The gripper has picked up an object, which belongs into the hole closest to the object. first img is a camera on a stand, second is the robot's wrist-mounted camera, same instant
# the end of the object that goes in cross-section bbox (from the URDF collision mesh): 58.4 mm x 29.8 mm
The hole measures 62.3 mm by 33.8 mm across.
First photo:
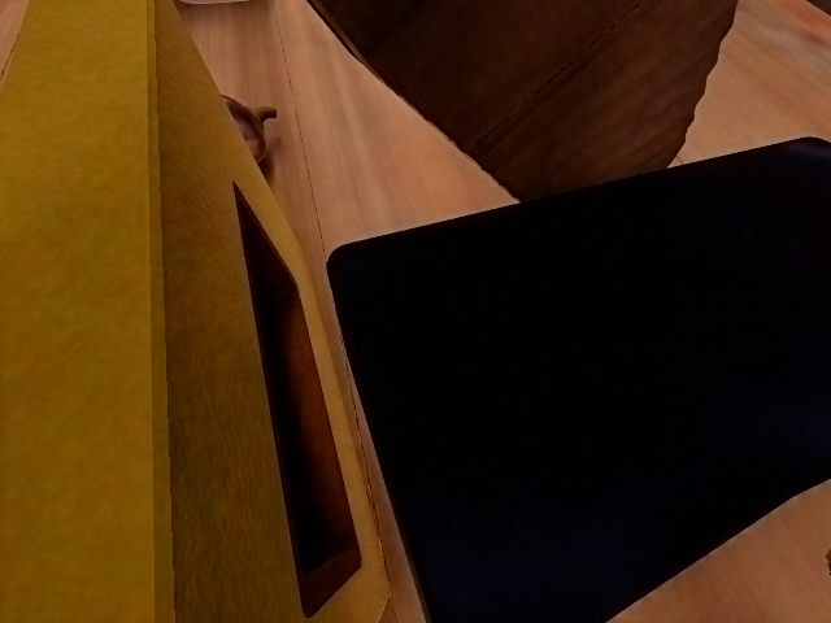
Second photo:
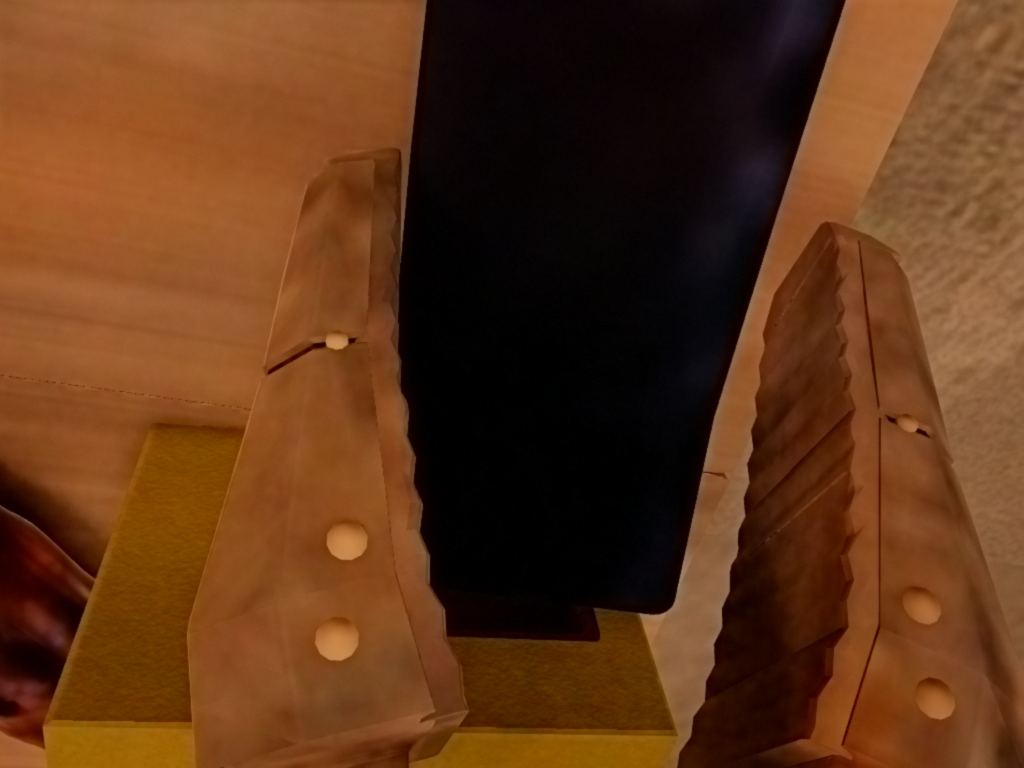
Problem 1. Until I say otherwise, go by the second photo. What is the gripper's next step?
Tilt the object's rear end 2.1 degrees to the right and 6.7 degrees toward the viewer, pivoting on its leading end. Twist it 7.7 degrees anticlockwise, as seen from its rear end. Shift the object 18.3 mm to the left and 2.8 mm away from the viewer. Then slide it straight in.
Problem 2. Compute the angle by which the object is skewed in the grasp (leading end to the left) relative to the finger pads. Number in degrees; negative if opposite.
0.9
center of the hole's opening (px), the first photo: (298, 374)
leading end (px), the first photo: (373, 437)
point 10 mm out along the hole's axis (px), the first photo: (349, 357)
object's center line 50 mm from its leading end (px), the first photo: (628, 347)
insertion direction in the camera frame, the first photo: [-0.94, 0.31, -0.12]
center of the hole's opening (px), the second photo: (430, 569)
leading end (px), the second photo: (522, 558)
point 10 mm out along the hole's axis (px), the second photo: (437, 534)
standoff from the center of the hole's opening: 10.9 mm
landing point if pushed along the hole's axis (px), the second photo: (512, 596)
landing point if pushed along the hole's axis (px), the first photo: (305, 463)
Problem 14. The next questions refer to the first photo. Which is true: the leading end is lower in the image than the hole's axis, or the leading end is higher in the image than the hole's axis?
lower
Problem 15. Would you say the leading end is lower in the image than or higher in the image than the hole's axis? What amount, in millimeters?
lower, 14.4 mm
